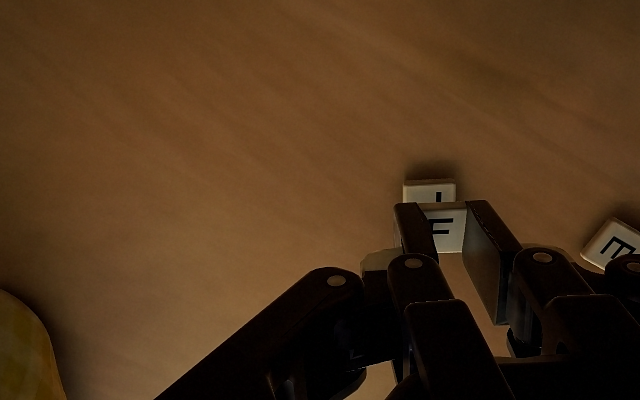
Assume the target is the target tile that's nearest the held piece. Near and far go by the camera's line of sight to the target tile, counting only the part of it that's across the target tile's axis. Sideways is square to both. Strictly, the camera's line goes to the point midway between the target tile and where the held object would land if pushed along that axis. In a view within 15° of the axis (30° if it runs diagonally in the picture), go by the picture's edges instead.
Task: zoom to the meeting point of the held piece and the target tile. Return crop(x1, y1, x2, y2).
crop(380, 110, 520, 250)
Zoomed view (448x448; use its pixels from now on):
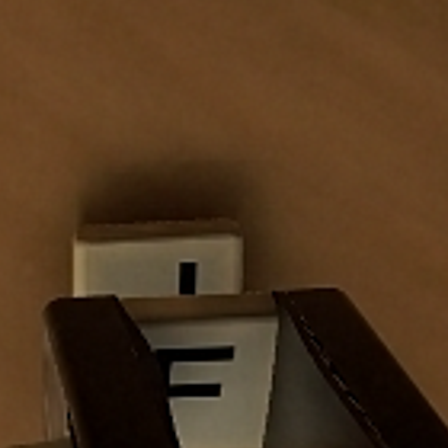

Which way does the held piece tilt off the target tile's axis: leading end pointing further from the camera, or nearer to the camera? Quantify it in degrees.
14 degrees nearer

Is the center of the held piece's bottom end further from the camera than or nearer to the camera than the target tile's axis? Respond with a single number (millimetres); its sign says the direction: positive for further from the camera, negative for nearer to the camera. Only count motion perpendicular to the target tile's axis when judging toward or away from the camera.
-4.7

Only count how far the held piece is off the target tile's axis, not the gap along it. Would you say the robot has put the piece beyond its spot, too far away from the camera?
No
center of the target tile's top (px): (159, 309)
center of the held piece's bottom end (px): (183, 365)
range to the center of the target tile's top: 20.0 cm
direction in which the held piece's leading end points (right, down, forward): [-0.01, -0.61, 0.80]
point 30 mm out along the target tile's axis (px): (214, 429)
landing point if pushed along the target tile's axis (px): (142, 275)
